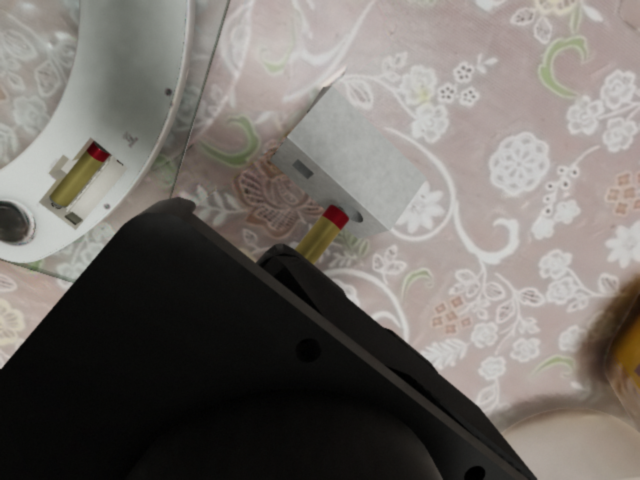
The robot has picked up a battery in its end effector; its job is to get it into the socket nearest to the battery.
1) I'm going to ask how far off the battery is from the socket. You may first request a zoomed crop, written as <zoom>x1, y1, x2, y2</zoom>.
<zoom>270, 160, 400, 290</zoom>
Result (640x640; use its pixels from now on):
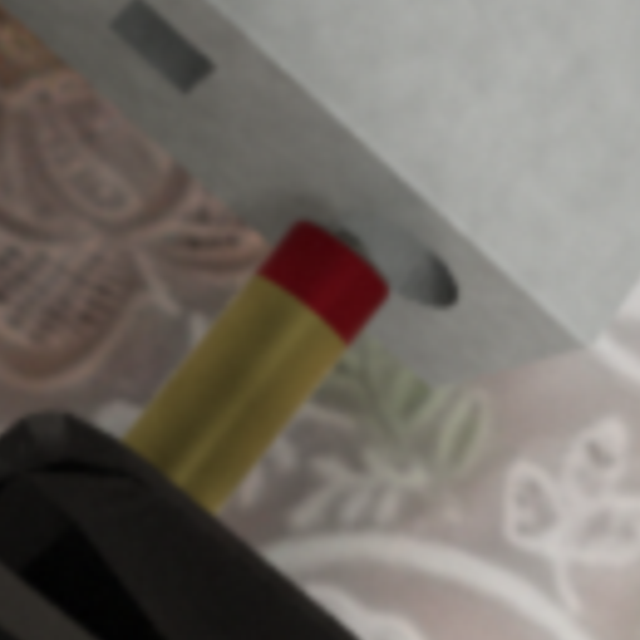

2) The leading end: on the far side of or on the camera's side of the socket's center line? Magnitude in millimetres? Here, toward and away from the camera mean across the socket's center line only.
Camera's side, 4.8 mm

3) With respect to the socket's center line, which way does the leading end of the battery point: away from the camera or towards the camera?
Towards

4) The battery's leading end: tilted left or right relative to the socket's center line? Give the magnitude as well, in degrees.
Right, 1°

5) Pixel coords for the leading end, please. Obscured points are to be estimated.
[355, 241]

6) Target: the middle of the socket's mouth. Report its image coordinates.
[397, 259]

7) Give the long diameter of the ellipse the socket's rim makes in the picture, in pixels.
144 px

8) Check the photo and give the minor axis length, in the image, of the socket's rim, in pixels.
58 px

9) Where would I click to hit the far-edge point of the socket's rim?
[379, 281]

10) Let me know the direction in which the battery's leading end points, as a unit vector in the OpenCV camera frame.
[0.62, -0.78, 0.11]

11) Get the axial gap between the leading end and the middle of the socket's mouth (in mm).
3.1 mm

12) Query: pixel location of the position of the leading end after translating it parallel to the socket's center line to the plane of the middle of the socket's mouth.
[375, 215]

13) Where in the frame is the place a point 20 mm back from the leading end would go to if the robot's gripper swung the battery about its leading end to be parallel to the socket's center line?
[217, 420]
